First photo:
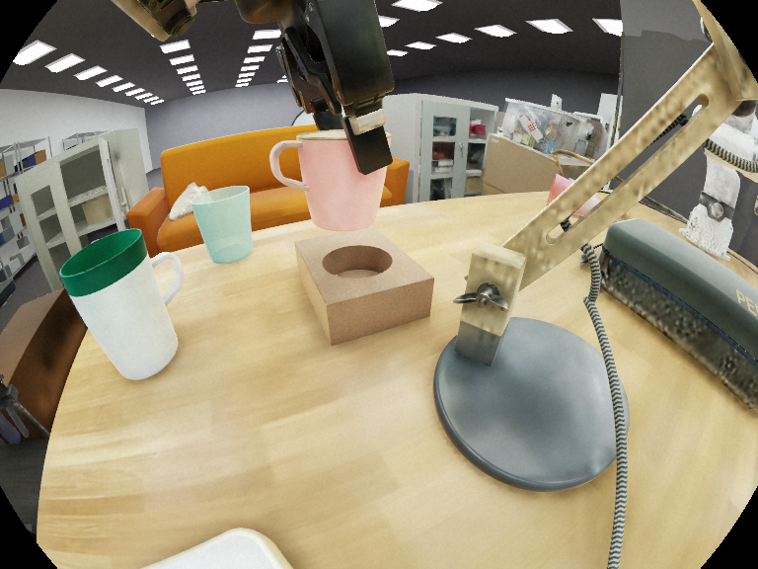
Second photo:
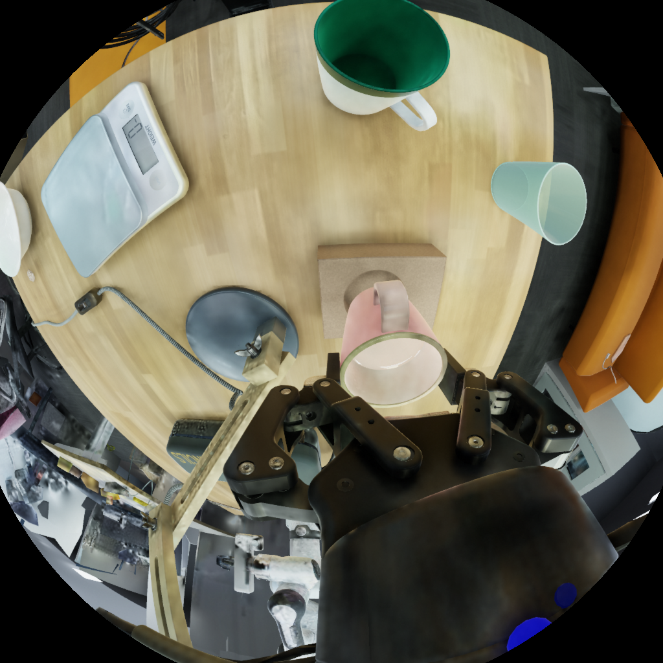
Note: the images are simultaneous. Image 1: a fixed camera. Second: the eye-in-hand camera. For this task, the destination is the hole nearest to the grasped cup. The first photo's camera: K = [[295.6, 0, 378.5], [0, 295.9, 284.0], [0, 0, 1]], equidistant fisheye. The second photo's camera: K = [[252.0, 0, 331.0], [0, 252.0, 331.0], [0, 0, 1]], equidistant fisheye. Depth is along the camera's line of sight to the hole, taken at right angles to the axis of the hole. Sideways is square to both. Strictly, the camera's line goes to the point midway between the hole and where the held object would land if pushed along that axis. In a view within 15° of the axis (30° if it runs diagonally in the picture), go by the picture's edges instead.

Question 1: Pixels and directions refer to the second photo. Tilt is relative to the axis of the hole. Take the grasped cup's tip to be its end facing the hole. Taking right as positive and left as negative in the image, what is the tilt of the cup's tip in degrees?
2.9°
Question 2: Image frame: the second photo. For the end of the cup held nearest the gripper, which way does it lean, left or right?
left
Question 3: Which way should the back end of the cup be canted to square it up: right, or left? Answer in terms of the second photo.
It should be canted right.
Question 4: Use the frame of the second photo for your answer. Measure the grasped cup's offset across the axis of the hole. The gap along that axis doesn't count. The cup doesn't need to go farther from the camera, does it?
Yes, it does.
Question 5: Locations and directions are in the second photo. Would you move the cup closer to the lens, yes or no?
No
